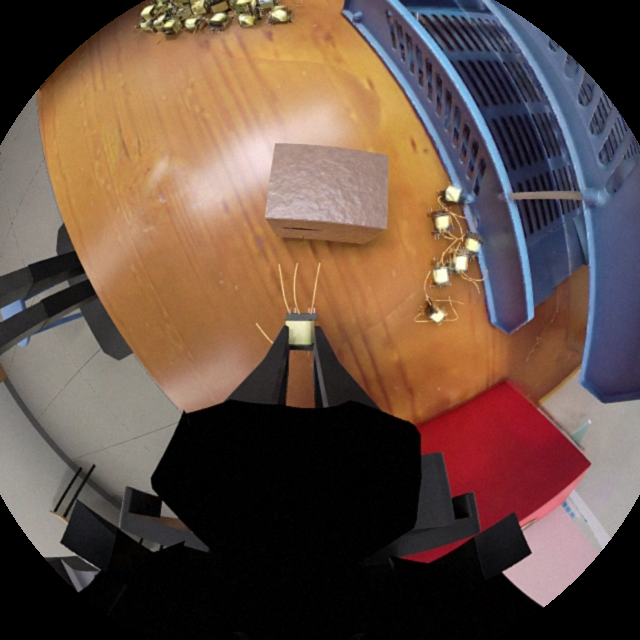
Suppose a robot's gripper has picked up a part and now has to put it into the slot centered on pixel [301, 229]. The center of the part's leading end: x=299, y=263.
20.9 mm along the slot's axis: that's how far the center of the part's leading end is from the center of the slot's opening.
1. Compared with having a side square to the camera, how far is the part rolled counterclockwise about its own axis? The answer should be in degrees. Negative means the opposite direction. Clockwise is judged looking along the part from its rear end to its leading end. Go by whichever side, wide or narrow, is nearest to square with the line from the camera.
+12

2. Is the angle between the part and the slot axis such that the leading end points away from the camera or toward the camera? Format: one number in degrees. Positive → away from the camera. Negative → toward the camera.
+8

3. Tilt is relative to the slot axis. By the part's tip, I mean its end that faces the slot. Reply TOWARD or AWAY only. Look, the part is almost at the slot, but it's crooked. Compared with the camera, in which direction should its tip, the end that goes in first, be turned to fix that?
TOWARD

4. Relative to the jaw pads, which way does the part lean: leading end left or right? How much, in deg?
Left, 1 degree

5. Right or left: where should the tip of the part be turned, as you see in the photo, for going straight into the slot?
right

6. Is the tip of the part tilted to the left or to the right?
The tip is tilted to the left.

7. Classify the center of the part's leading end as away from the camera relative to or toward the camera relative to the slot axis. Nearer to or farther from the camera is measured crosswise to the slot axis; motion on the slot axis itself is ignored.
Toward

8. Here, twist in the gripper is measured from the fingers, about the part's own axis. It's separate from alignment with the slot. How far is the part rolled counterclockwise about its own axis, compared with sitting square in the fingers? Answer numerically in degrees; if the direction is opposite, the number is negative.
+11

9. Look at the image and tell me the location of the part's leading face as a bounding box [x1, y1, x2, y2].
[279, 262, 319, 264]

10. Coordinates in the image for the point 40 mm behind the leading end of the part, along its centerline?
x=297, y=339

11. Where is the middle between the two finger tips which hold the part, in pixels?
x=301, y=333

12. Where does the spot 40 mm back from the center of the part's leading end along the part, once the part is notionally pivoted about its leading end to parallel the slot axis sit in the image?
x=294, y=337

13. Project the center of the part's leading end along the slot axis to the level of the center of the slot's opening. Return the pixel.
x=302, y=225

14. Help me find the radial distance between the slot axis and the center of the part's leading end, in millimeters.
9.9 mm

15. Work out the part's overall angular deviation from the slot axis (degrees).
8 degrees
